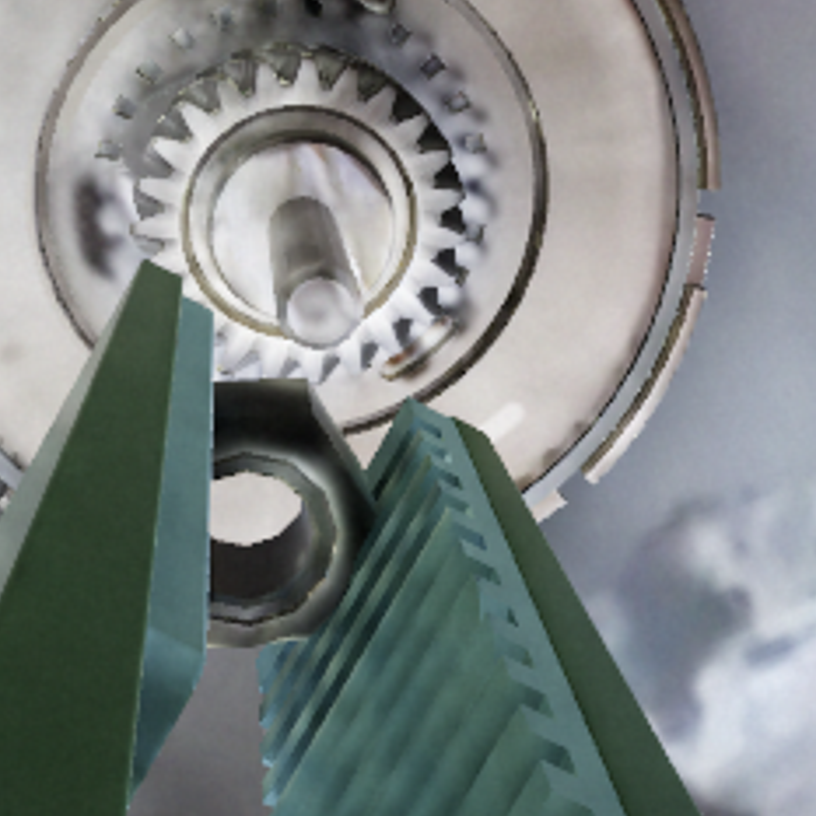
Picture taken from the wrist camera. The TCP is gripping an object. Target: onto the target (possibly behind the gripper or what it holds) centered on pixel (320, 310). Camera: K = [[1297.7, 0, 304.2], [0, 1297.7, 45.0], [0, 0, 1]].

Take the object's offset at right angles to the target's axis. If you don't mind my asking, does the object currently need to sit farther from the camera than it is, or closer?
closer
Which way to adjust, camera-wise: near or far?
Near.
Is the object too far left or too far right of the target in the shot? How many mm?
Left, 8.4 mm
